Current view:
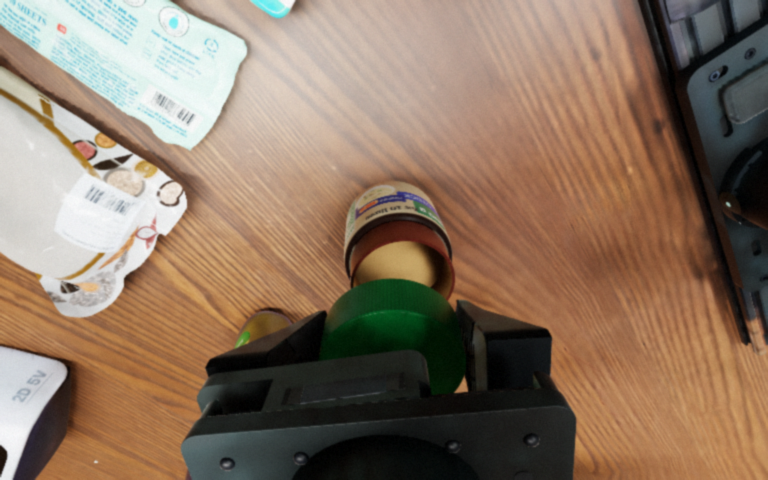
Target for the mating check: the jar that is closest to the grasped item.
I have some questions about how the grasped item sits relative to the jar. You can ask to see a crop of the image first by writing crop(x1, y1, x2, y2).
crop(240, 170, 510, 440)
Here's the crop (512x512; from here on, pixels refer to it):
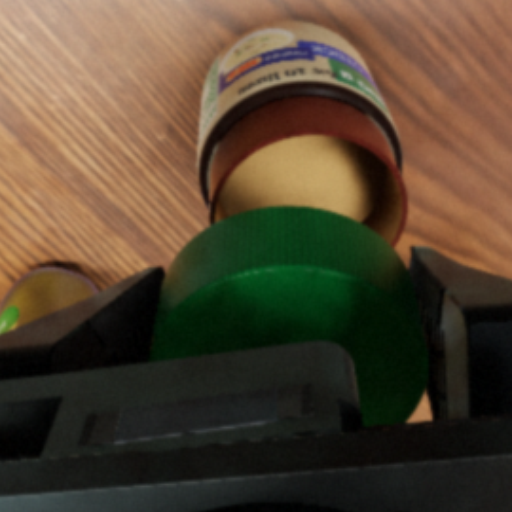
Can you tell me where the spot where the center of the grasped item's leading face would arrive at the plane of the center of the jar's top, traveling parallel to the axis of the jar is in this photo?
(278, 242)
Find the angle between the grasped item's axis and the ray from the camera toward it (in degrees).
42°
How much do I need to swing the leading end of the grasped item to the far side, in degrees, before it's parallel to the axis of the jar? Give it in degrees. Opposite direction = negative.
-1
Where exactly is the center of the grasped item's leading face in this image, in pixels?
(287, 311)
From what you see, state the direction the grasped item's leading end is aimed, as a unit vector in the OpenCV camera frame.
[0.00, -0.48, 0.88]
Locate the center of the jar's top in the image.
(309, 216)
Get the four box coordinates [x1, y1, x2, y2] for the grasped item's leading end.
[159, 205, 414, 400]
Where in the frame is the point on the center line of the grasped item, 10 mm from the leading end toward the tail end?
(287, 338)
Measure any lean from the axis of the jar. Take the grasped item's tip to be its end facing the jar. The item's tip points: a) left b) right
b
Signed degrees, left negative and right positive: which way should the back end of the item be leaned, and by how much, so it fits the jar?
+4°
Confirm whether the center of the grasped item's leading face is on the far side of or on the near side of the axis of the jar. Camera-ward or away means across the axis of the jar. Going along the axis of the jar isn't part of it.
Far side
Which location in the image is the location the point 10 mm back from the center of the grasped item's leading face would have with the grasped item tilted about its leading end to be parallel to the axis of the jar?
(290, 338)
